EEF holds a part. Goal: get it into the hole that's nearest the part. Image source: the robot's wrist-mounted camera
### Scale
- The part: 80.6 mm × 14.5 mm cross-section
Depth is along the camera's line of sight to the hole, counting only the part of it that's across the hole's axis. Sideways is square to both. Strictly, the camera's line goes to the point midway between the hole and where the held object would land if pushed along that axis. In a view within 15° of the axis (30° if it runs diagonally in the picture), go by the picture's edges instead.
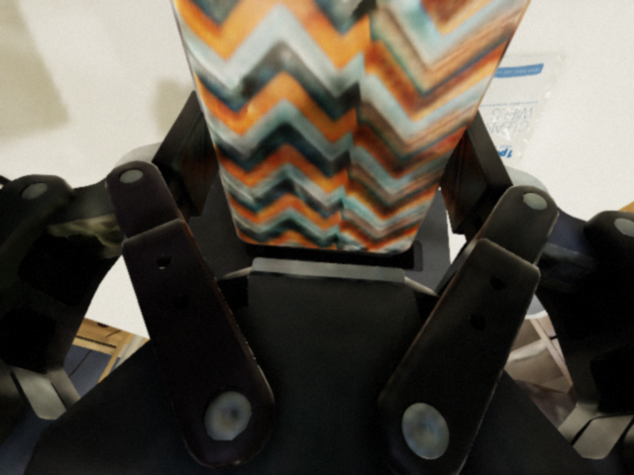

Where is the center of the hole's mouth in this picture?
(336, 248)
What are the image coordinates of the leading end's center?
(323, 238)
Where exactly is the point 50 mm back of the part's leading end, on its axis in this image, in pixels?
(330, 153)
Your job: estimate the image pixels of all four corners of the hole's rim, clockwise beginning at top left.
(259, 226), (413, 241), (414, 269), (255, 254)
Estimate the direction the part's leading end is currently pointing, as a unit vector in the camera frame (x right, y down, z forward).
[-0.04, 0.61, 0.79]
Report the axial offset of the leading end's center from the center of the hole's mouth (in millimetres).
7 mm
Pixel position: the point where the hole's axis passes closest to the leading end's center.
(339, 244)
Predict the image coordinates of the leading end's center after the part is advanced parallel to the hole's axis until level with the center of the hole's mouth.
(321, 242)
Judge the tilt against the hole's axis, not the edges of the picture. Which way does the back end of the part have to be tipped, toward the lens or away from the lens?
Toward the lens
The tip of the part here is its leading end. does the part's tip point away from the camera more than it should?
no
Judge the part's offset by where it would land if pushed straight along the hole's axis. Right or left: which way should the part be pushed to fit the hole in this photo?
It should be pushed to the right.
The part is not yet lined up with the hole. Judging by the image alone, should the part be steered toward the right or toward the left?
Toward the right
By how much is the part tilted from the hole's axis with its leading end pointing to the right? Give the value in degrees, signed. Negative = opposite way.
+10.0
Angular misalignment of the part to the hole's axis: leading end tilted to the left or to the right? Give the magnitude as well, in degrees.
right, 10.0°
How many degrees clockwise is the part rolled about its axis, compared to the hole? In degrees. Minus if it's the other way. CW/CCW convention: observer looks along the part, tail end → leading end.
+0.5
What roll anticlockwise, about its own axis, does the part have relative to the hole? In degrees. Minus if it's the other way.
-0.5
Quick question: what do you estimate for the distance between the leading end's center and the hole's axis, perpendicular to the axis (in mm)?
8 mm
